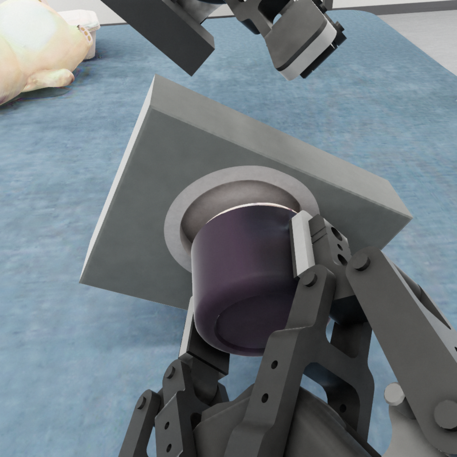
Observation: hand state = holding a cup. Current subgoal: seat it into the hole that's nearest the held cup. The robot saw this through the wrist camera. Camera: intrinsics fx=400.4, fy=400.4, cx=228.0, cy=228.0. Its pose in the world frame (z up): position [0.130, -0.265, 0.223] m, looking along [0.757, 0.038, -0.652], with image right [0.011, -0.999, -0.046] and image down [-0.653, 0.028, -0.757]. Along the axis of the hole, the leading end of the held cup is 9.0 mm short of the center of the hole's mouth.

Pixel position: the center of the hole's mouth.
(242, 231)
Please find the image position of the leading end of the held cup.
(253, 247)
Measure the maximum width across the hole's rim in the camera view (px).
126 px
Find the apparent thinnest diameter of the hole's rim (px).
93 px
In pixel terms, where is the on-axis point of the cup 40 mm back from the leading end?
(265, 319)
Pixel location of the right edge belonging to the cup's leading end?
(314, 238)
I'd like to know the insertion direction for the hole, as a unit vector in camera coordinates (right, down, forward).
[-0.08, -0.65, 0.76]
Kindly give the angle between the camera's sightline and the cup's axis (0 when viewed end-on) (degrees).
47 deg
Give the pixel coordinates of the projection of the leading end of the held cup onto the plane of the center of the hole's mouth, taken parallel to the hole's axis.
(251, 235)
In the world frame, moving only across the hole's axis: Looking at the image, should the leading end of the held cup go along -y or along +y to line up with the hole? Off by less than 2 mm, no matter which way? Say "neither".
+y
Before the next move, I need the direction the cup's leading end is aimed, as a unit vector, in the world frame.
[1.00, 0.08, 0.05]
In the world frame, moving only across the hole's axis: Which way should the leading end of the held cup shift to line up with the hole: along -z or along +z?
+z
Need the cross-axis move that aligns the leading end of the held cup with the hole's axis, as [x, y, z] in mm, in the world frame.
[-0.4, 4.3, 2.6]
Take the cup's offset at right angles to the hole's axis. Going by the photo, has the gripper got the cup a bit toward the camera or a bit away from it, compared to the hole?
A bit away from the camera, 3.0 mm.
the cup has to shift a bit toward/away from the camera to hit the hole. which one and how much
toward, 3.0 mm
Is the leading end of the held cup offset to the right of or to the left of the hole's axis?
Right
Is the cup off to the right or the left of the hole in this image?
The right
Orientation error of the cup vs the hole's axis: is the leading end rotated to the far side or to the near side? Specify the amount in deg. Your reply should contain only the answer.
Near side, 3 deg
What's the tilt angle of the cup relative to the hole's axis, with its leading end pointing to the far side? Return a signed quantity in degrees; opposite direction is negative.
-3
